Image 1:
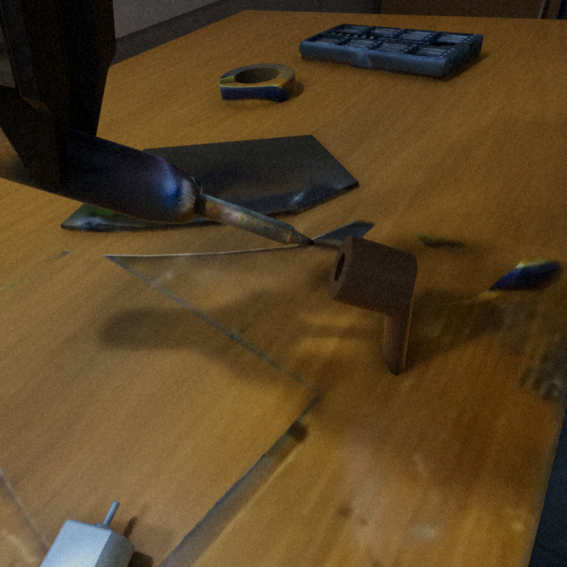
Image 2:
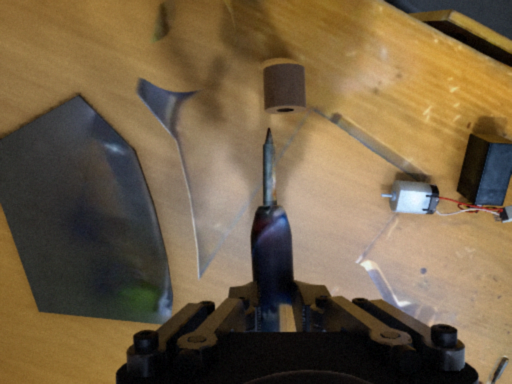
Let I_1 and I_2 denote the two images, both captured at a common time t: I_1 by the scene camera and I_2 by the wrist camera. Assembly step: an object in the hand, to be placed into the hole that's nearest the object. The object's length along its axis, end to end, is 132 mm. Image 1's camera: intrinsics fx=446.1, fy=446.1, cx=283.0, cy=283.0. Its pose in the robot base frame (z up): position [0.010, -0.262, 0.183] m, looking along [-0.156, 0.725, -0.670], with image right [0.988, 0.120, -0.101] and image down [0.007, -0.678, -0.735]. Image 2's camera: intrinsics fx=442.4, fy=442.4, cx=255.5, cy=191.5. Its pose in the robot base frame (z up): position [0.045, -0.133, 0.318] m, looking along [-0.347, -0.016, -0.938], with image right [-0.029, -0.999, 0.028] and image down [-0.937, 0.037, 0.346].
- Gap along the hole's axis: 9 mm
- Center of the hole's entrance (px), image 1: x=339, y=267
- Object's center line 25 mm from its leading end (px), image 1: x=242, y=221
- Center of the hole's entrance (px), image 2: x=285, y=110
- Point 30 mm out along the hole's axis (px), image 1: x=248, y=239
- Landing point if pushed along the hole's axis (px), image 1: x=339, y=251
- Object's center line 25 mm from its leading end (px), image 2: x=270, y=175
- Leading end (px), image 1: x=315, y=243
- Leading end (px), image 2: x=268, y=127
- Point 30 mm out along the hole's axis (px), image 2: x=287, y=168
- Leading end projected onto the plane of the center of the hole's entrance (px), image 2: x=268, y=111
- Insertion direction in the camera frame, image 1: [0.96, 0.28, 0.10]

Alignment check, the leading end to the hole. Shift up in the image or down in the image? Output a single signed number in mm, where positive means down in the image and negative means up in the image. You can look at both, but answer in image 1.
+5

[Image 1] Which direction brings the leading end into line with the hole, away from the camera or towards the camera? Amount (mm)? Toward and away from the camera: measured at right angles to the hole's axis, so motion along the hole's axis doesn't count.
7 mm towards

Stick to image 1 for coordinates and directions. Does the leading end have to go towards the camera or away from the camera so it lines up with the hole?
Towards

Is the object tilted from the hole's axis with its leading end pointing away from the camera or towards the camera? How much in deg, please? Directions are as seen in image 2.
0 deg
